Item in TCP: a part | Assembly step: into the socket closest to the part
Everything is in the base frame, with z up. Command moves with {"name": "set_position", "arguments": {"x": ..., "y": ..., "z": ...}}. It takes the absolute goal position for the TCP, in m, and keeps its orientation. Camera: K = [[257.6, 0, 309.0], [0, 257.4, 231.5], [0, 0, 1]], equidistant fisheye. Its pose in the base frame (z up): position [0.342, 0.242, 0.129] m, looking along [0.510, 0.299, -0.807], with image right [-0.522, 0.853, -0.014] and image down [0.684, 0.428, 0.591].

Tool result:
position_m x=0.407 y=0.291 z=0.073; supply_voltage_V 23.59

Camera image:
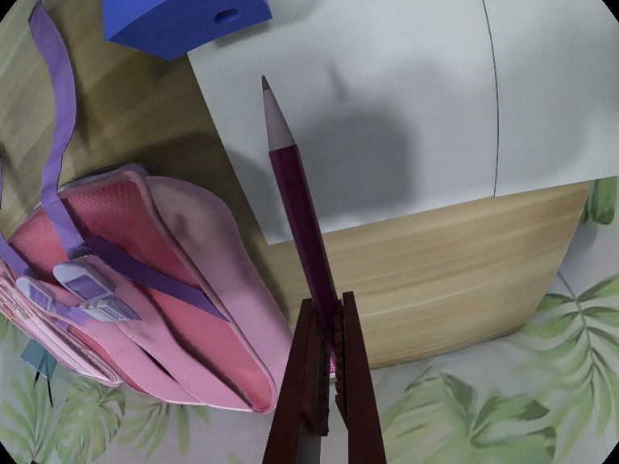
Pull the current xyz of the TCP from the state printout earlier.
x=0.407 y=0.291 z=0.073

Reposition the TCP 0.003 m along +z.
{"name": "set_position", "arguments": {"x": 0.407, "y": 0.291, "z": 0.076}}

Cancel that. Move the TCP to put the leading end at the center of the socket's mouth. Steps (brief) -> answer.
Now at x=0.407 y=0.291 z=0.073
Move by x=-0.011 y=-0.022 z=-0.012
x: 0.407 - 0.011 = 0.396
y: 0.291 - 0.022 = 0.269
z: 0.073 - 0.012 = 0.061
Answer: {"name": "set_position", "arguments": {"x": 0.396, "y": 0.269, "z": 0.061}}
